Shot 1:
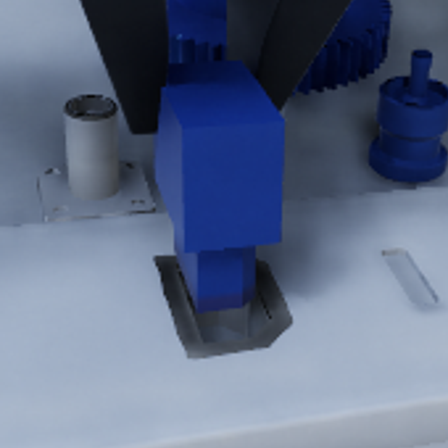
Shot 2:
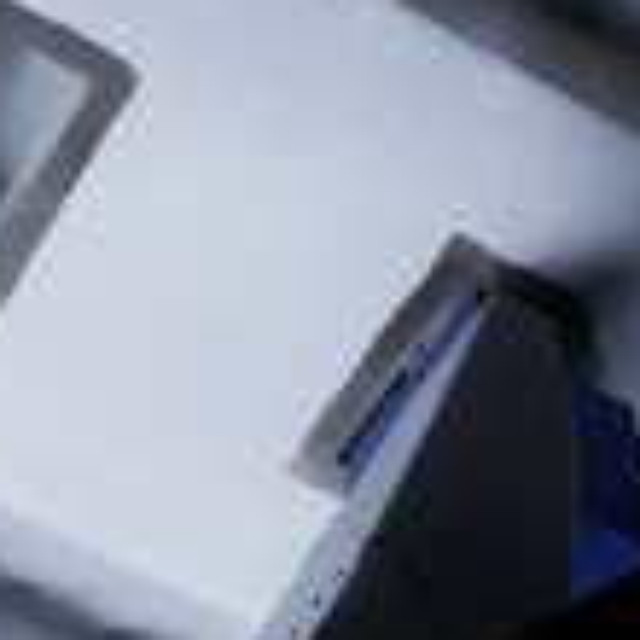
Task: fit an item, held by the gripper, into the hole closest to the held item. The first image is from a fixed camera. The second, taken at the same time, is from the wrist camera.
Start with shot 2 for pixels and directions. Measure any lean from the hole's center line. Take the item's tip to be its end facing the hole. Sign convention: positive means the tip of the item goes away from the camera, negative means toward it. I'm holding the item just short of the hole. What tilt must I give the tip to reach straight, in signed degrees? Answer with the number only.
-3
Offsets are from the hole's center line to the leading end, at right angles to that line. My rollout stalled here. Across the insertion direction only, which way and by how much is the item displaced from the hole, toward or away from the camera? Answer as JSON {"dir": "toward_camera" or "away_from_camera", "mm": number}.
{"dir": "toward_camera", "mm": 2}
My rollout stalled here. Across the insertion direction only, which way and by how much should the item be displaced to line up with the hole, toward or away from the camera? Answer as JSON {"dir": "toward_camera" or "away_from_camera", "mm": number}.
{"dir": "away_from_camera", "mm": 2}
